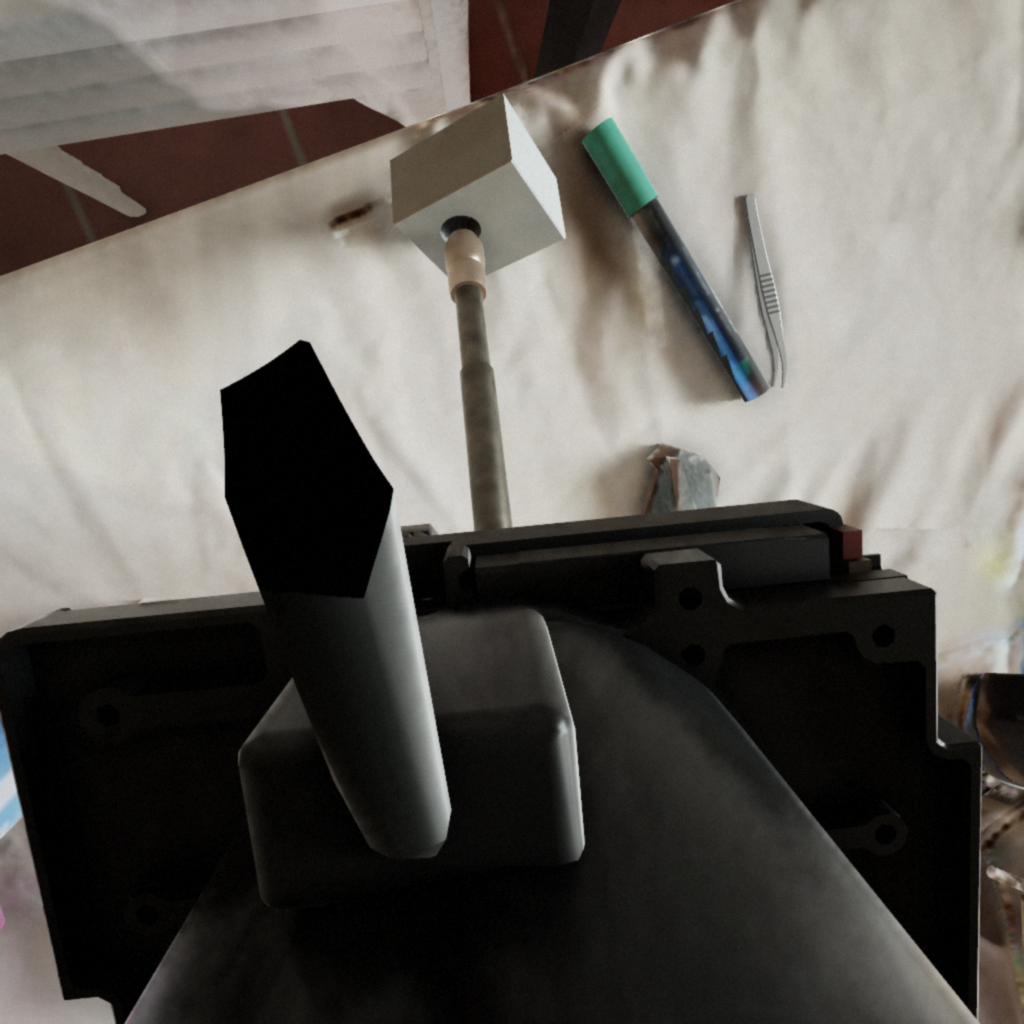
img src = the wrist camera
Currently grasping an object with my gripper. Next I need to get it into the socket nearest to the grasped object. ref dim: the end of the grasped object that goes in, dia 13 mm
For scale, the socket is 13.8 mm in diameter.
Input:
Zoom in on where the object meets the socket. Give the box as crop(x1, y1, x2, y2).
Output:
crop(380, 170, 560, 350)
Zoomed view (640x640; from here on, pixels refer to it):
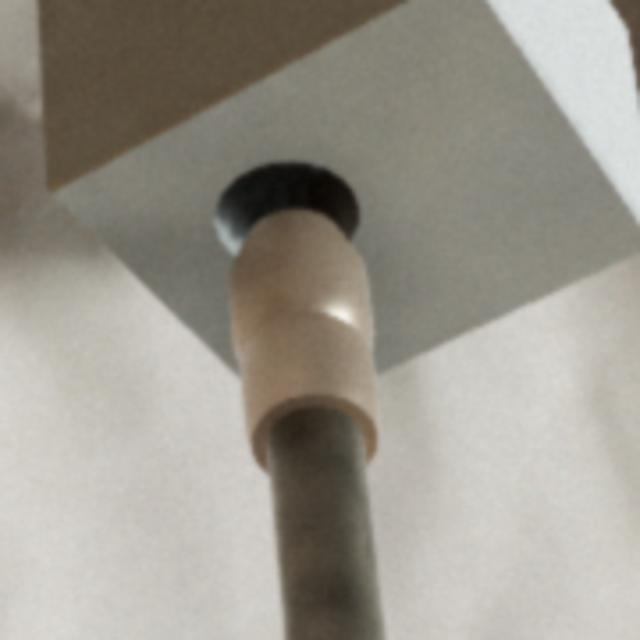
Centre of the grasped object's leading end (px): (293, 244)
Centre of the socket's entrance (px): (287, 217)
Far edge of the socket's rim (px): (292, 270)
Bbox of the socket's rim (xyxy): [215, 162, 359, 269]
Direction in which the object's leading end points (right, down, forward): [-0.11, -0.89, 0.45]
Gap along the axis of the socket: 2.9 mm
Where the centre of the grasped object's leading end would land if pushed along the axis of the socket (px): (291, 219)

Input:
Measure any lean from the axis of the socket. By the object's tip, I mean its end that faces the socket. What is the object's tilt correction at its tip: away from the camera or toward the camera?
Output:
The tip needs 7° toward the camera.

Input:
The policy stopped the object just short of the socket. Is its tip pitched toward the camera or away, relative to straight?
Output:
Its tip is pitched away from the camera.

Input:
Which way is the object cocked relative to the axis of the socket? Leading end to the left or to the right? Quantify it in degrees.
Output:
0 degrees
